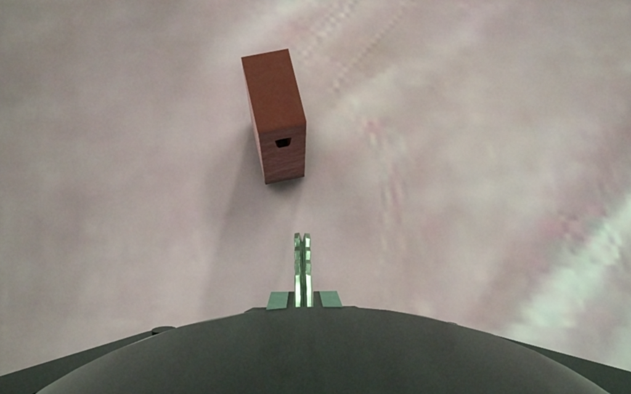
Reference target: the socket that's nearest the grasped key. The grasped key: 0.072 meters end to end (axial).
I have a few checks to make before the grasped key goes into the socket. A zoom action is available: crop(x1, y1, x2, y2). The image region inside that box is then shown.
crop(200, 120, 430, 350)
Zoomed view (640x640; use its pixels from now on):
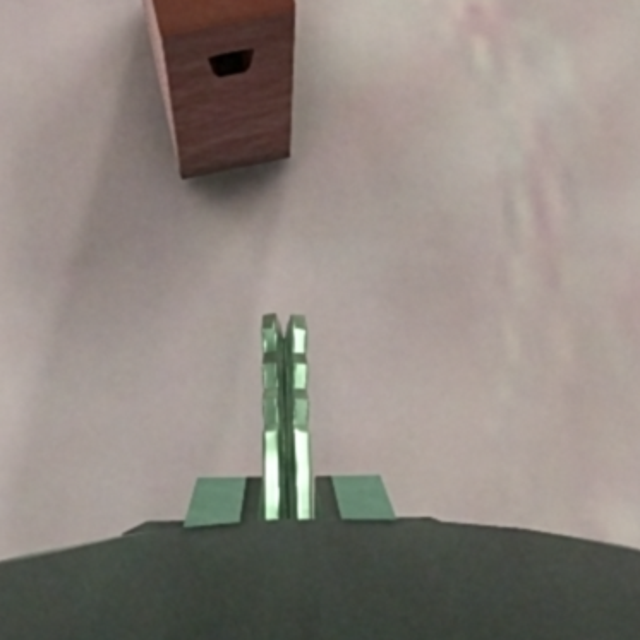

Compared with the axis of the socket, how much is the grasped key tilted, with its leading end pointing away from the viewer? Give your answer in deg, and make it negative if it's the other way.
26
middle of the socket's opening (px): [231, 63]
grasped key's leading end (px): [283, 324]
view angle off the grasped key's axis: 50°
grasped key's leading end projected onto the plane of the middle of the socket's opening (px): [222, 59]
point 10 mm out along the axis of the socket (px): [248, 136]

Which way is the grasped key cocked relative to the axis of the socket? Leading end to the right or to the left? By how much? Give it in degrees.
right, 9°

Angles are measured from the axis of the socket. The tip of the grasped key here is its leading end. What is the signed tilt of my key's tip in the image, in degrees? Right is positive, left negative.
9°
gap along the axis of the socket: 34.9 mm
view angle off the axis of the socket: 67°
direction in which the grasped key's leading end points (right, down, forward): [-0.03, -0.72, 0.69]
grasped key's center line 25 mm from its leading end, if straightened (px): [332, 532]

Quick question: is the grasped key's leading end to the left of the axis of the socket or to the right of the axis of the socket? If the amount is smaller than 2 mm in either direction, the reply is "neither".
neither

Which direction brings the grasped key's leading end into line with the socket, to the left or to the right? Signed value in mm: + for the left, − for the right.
-1.0

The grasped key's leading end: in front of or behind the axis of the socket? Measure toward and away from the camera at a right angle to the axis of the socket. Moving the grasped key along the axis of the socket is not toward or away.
in front

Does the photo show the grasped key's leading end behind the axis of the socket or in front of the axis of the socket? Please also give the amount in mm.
in front, 2.1 mm
